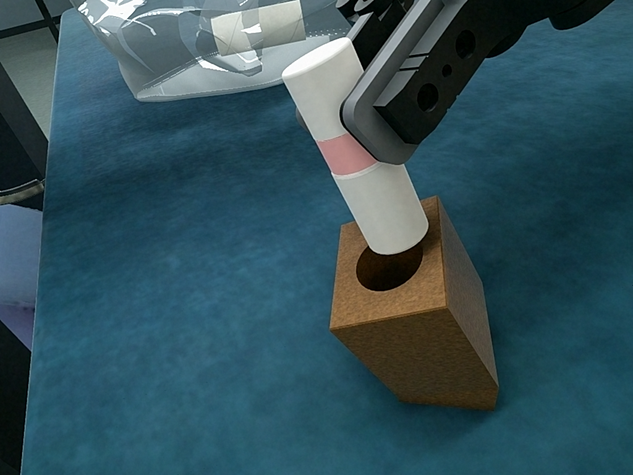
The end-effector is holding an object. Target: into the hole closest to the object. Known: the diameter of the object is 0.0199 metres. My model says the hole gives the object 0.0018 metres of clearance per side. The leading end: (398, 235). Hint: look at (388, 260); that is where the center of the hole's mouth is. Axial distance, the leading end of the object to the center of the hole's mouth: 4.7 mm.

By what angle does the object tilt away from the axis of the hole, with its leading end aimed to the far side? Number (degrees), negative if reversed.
-10

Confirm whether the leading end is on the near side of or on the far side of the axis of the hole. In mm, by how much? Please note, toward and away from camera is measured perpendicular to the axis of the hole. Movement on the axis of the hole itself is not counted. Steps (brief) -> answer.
Leading end at (398, 235), hole at (388, 260)
Gap along the axis ≈ 4.7 mm
Pushed straight in, it lands at (404, 244)
Its miss has a component of 5.0 px to the far side
Scale that way ≈ 2.19 px/mm
Offset = 5.0 / 2.19 = 2.3 mm
So: Far side, 2.3 mm

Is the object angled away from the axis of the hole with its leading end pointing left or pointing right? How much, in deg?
Left, 7°
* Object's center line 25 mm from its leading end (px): (368, 170)
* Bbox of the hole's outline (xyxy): [356, 232, 423, 291]
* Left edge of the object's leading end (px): (371, 249)
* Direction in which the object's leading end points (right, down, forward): [0.45, 0.76, 0.48]
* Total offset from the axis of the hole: 7.7 mm
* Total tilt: 12°
